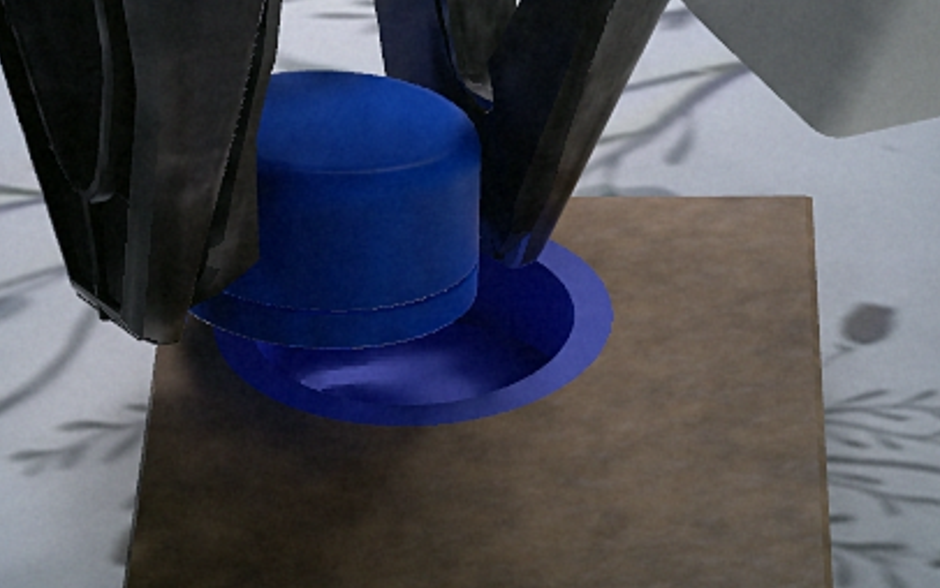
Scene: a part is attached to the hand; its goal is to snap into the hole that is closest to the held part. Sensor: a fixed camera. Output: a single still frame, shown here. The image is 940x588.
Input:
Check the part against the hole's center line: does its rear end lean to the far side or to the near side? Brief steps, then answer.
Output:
If it were straight, the part would be seen about 58° from end-on
It's seen about 66° from end-on
Its rear end leans 66 - 58 = 8° to the far side, so its bottom points to the near side
Answer: Far side
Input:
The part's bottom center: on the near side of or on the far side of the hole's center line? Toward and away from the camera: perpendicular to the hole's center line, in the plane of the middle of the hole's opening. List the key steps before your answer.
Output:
Bottom at (323, 284), hole at (412, 316)
Gap along the axis ≈ 5.1 mm
Pushed straight in, it lands at (324, 328)
Its miss has a component of 8.8 px to the near side
Scale that way ≈ 5.4 px/mm
Offset = 8.8 / 5.4 = 1.6 mm
Answer: Near side
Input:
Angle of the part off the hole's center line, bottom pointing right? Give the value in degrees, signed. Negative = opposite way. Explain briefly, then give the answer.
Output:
Bottom at (323, 284)
10 mm back along its center line: (326, 191)
If it were straight, that would be at (319, 197)
The difference has a component of 7.1 px right
At about 10.3 px/mm, that's 7.1 / 10.3 = 0.7 mm
Its rear end leans asin(0.7 / 10) = 4° that way, so its bottom points left
Answer: -4
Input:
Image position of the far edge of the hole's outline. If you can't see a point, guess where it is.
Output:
(408, 232)
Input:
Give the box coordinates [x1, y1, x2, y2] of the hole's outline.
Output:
[250, 232, 574, 404]
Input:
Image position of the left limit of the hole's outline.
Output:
(250, 322)
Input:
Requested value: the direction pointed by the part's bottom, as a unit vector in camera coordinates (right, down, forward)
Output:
[-0.03, 0.91, 0.41]
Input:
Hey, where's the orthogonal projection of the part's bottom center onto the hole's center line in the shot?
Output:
(411, 272)
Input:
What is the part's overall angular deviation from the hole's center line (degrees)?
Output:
8
